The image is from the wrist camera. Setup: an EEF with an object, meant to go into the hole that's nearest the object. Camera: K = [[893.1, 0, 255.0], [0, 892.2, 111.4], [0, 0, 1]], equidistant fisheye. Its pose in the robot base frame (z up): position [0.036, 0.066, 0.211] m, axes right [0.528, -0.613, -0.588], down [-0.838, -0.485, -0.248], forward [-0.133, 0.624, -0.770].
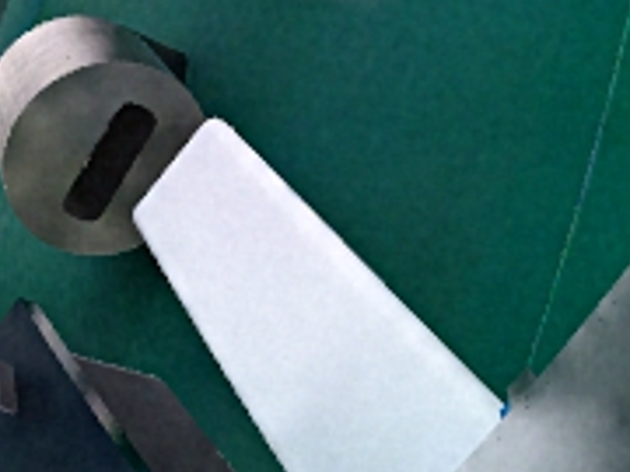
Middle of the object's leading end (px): (183, 176)
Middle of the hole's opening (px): (109, 163)
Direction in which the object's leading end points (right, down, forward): [-0.38, -0.35, 0.86]
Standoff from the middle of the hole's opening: 27 mm
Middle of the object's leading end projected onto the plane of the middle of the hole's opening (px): (157, 140)

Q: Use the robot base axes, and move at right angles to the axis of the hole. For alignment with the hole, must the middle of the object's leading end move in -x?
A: Yes

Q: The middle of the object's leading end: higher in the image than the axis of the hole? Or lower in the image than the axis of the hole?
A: Higher

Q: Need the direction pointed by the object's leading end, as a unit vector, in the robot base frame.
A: [-0.02, 0.94, -0.35]

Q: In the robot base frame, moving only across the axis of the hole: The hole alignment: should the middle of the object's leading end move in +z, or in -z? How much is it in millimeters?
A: +z, 10 mm

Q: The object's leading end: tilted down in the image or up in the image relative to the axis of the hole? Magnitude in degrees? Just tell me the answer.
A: Down, 2°

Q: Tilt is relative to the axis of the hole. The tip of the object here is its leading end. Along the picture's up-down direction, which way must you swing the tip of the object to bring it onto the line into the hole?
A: Upward

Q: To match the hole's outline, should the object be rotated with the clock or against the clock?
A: against

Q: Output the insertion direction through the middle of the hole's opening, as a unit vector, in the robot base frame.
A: [0.00, 0.94, -0.33]

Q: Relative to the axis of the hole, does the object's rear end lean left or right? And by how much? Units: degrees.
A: 0°

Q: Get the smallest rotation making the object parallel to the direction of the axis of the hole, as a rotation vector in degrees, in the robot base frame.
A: [1, 0, -1]
